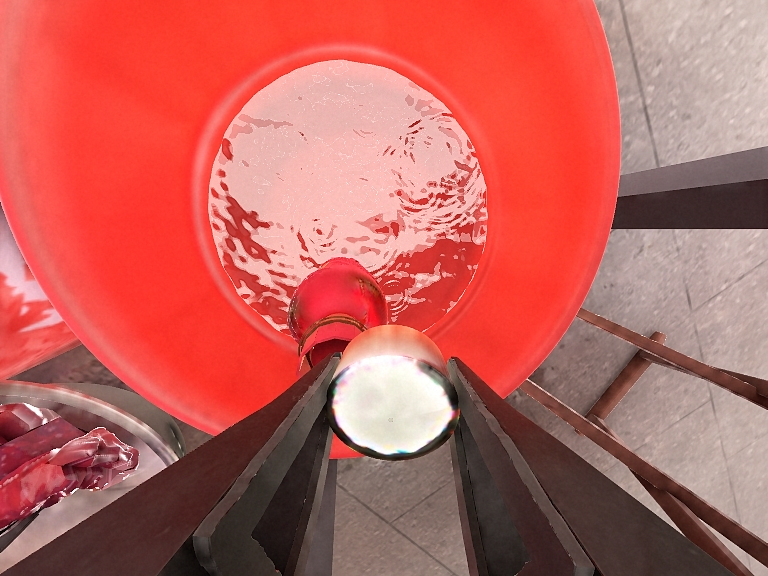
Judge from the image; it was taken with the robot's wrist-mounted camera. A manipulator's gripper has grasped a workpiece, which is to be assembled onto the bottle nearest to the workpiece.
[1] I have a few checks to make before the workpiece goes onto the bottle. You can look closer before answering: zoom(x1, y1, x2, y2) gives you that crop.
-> zoom(240, 240, 490, 490)
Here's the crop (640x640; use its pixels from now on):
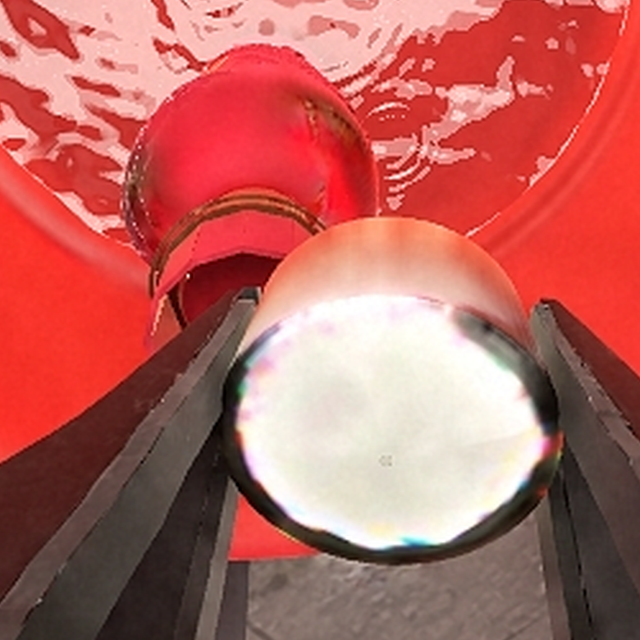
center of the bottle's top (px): [246, 335]
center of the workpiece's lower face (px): [389, 334]
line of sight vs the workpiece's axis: 38°
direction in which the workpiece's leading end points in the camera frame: [0.06, -0.30, 0.95]
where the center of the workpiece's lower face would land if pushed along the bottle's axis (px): [370, 271]
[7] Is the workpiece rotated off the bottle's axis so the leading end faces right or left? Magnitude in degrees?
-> 12° right
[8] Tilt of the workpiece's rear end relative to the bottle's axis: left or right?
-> left
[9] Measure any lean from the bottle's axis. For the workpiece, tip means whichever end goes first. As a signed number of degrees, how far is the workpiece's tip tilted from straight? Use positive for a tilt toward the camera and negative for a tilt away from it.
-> +2°
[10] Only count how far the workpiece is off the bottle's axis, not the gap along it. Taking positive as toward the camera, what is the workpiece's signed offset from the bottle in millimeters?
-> +11.0 mm
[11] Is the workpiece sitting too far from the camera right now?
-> No
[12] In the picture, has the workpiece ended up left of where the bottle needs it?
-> No
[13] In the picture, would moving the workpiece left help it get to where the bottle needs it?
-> Yes
